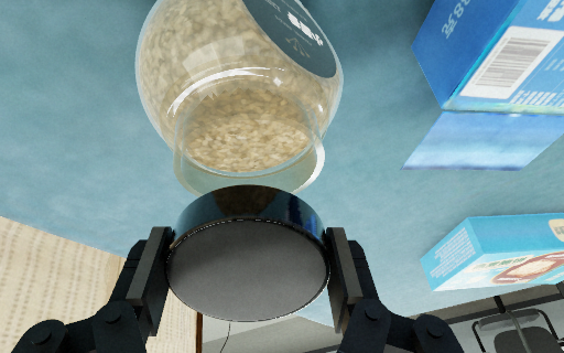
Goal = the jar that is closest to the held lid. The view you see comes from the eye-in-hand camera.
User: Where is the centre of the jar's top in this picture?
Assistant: (250, 167)
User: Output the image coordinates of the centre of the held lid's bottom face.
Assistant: (250, 242)
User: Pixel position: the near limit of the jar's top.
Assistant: (247, 112)
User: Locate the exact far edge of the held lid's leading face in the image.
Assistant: (252, 288)
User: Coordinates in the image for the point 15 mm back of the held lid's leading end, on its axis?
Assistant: (249, 270)
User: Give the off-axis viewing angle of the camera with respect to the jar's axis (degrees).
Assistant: 53°
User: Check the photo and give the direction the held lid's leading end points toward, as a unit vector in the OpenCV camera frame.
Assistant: [-0.04, -0.60, 0.80]
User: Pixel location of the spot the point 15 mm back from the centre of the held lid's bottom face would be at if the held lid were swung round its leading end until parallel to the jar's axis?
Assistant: (252, 276)
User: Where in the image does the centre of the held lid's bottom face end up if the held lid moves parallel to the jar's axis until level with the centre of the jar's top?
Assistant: (247, 203)
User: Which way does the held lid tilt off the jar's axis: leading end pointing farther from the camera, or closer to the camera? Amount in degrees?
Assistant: Farther, 18°
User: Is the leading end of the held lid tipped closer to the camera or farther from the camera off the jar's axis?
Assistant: Farther
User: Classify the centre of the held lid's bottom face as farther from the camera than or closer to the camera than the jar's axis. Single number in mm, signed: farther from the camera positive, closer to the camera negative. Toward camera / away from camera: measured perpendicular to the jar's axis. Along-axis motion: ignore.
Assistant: 28.1
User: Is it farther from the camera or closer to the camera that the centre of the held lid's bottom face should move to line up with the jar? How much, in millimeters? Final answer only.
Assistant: Closer, 28.1 mm
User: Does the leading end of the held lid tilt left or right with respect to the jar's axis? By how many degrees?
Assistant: Right, 5°
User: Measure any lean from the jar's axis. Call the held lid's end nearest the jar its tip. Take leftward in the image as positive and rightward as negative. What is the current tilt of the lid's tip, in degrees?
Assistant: -5°
